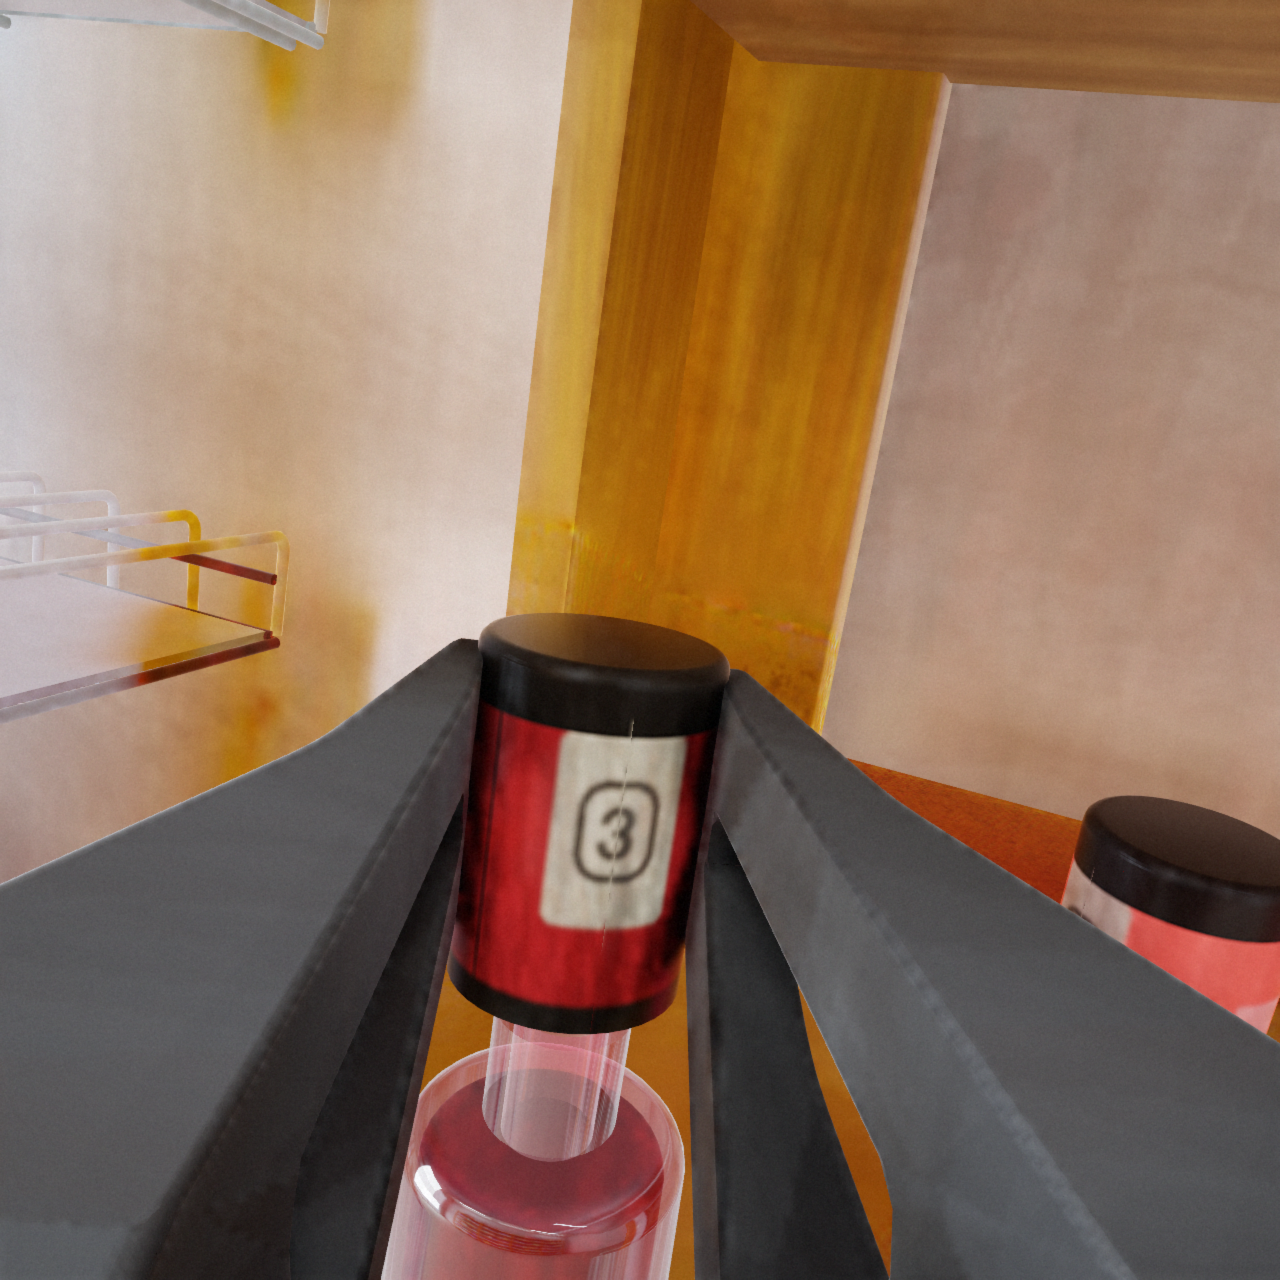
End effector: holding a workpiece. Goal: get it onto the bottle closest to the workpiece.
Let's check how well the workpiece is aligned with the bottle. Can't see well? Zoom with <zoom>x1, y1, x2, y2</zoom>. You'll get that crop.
<zoom>260, 460, 970, 1170</zoom>
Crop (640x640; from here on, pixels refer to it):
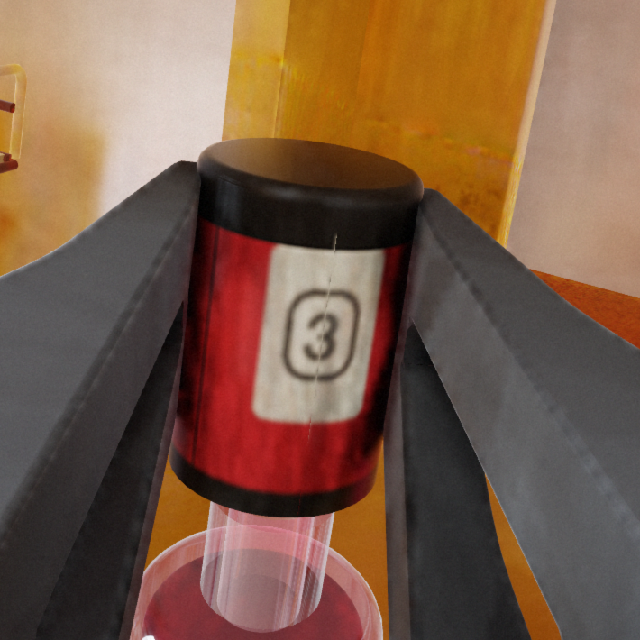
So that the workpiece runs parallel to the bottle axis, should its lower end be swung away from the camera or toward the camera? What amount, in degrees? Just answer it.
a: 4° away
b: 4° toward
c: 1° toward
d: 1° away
a
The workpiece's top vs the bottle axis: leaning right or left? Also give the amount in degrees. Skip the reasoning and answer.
left, 1°
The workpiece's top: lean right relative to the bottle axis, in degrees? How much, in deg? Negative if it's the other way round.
-1
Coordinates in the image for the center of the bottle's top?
x=274, y=493
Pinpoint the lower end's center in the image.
x=273, y=458
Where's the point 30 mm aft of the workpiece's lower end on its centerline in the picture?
x=310, y=179
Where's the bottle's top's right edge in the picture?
x=336, y=502
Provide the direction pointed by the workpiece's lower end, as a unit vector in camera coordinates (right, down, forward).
[-0.13, 0.97, 0.21]
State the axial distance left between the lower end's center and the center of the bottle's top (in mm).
4 mm
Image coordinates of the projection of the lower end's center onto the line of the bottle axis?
x=279, y=460
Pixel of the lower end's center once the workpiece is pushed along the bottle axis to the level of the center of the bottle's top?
x=268, y=491
